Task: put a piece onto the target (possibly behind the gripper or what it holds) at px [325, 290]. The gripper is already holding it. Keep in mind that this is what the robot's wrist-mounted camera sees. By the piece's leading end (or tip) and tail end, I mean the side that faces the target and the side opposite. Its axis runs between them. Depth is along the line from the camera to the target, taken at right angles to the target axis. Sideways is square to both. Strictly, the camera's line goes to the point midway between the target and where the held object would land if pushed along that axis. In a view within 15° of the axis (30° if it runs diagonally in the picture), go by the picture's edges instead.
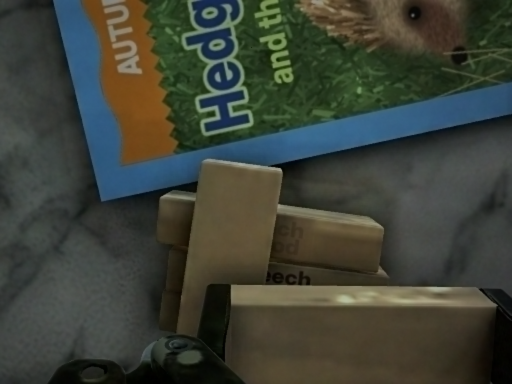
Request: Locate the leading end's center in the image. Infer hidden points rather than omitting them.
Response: [346, 325]

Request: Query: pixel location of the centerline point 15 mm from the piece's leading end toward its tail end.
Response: [356, 348]

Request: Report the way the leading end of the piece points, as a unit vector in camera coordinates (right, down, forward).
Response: [-0.01, -0.17, 0.99]

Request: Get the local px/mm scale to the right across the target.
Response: 3.0

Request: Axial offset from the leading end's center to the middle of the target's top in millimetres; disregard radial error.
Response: 21.9 mm

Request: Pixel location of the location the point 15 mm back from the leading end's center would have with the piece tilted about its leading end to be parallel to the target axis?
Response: [354, 345]

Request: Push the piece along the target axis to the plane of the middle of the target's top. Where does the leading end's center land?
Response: [337, 303]

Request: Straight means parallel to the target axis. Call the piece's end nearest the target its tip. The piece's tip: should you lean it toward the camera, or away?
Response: away

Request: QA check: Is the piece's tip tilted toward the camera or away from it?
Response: The tip is tilted 4° toward the camera.

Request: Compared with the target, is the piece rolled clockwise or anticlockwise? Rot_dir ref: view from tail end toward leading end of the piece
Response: anticlockwise

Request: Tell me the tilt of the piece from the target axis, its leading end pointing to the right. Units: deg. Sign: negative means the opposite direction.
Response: 0

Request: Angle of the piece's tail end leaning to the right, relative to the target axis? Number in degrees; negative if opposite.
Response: 0

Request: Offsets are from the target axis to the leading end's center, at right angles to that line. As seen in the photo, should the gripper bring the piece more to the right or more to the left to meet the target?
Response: It should bring it more to the left.

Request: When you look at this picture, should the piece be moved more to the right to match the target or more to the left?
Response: left

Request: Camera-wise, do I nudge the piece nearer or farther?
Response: nearer

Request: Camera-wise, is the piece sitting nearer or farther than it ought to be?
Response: farther

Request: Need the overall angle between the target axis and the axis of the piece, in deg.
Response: 4°
